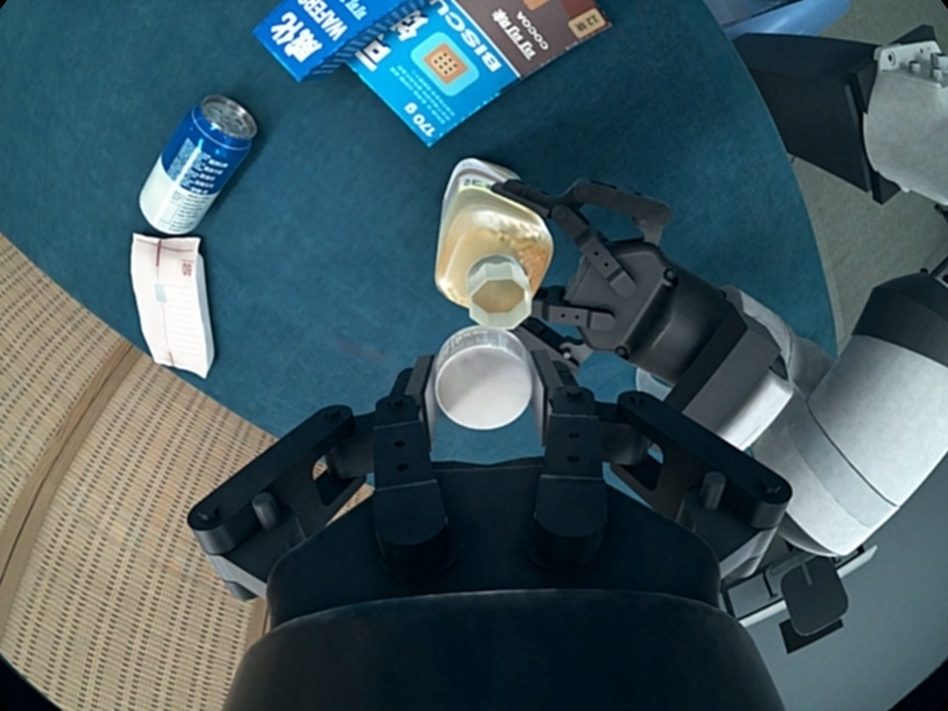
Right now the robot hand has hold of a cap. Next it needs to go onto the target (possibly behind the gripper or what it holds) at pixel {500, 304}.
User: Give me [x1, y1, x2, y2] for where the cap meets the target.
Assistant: [370, 230, 600, 460]
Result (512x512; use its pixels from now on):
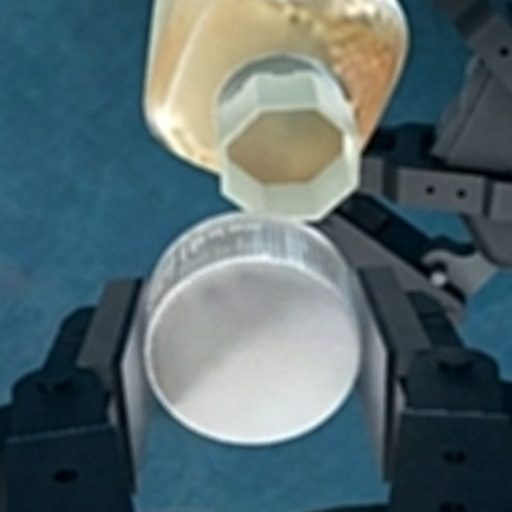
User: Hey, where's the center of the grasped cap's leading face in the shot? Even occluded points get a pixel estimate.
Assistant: (251, 307)
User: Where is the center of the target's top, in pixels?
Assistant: (289, 165)
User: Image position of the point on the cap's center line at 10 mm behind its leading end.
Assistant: (252, 334)
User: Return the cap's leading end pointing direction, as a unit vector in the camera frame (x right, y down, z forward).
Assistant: [0.00, -0.43, 0.90]
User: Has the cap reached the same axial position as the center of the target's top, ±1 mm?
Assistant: no
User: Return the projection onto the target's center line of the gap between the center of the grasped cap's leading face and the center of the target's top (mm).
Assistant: 38.0
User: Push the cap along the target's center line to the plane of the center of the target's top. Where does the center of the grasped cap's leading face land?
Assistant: (243, 187)
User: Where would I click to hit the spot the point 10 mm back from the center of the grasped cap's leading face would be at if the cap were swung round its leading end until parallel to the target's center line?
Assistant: (254, 346)
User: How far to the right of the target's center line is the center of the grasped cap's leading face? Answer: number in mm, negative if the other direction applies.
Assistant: -9.9
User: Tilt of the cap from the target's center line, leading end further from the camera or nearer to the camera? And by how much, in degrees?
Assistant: 14° further
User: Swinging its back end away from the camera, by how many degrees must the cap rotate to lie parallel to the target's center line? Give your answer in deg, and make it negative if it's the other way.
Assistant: 14
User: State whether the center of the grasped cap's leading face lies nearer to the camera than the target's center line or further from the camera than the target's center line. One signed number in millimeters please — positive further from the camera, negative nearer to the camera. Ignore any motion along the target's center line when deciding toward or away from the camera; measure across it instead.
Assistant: 4.4
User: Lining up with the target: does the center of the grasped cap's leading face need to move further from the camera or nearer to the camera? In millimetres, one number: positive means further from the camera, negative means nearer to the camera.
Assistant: -4.4
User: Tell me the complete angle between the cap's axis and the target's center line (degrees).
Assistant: 14
